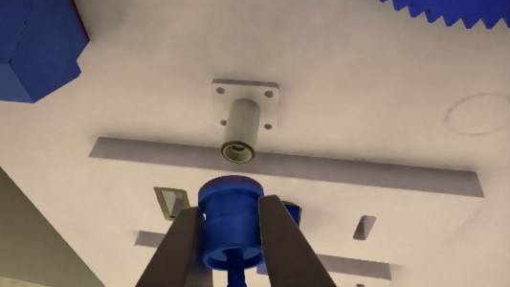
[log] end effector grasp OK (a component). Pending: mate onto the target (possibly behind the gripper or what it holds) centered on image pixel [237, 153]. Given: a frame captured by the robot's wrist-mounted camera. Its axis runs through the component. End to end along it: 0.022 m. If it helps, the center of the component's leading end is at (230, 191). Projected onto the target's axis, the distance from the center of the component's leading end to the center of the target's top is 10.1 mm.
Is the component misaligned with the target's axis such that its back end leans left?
No
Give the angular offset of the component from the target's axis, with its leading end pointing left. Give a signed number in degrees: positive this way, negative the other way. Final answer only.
13
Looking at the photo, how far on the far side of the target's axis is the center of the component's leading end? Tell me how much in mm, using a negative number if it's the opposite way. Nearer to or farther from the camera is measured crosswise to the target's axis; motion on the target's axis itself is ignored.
0.6
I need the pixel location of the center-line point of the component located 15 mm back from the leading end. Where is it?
(235, 258)
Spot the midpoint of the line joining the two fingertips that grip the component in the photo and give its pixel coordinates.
(227, 216)
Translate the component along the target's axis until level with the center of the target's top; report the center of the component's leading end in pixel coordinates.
(237, 155)
